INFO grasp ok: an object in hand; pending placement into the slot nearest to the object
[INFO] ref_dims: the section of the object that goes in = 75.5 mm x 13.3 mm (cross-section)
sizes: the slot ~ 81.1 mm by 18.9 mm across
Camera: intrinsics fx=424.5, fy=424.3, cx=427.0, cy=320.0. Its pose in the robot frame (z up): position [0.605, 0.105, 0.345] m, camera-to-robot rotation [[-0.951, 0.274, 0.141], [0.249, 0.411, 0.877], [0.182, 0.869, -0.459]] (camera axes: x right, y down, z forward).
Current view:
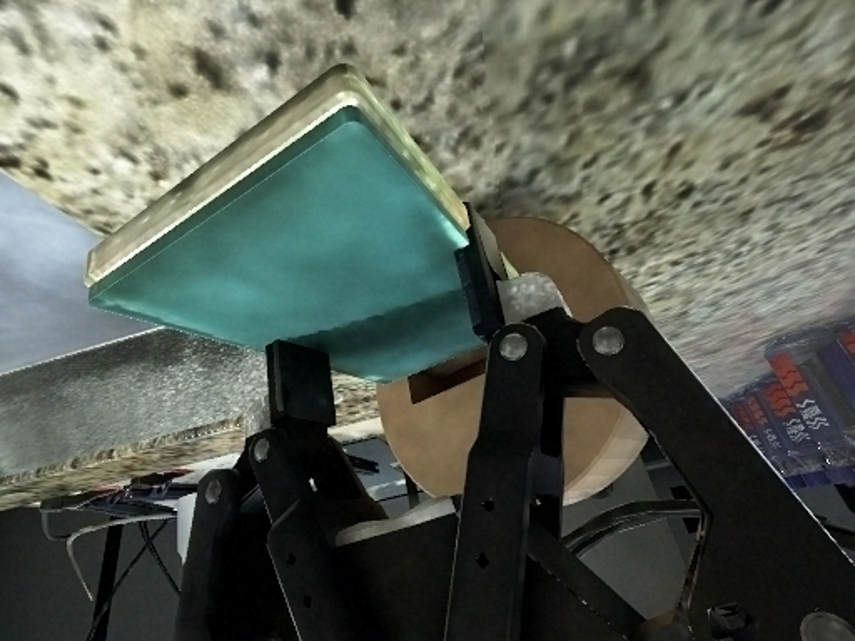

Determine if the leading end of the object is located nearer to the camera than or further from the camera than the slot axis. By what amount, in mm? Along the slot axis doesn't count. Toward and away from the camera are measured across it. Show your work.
Leading end at x=455, y=342, slot at x=477, y=354
Gap along the axis ≈ 9.8 mm
Pushed straight in, it lands at x=468, y=347
Its miss has a component of 10.1 px further from the camera
Scale that way ≈ 1.87 px/mm
Offset = 10.1 / 1.87 = 5.4 mm
So: 5.4 mm further
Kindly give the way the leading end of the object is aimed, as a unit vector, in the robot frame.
[-0.26, 0.96, -0.06]
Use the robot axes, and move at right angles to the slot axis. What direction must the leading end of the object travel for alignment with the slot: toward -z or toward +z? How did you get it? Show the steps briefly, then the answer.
Move toward the bottom of the picture ≈ 1.6 mm, along [0.57, 0.28, 0.78]
Move further from the camera ≈ -5.4 mm, along [0.70, 0.34, -0.63]
z: 1.6 × 0.78 + -5.4 × -0.63 = 4.6 mm
So: +z
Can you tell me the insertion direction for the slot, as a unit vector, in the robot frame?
[-0.44, 0.90, 0.00]
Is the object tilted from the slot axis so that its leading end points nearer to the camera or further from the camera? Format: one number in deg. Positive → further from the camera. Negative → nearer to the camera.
11
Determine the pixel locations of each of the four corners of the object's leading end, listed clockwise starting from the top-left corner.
x=380, y=359, x=533, y=293, x=544, y=322, x=385, y=385
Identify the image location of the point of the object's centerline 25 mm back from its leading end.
x=427, y=327
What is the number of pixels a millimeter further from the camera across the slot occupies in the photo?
1.9
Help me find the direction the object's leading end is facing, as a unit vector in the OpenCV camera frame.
[0.47, 0.27, 0.84]
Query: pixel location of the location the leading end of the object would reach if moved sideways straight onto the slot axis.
x=463, y=349
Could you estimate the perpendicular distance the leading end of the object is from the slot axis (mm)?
5.7
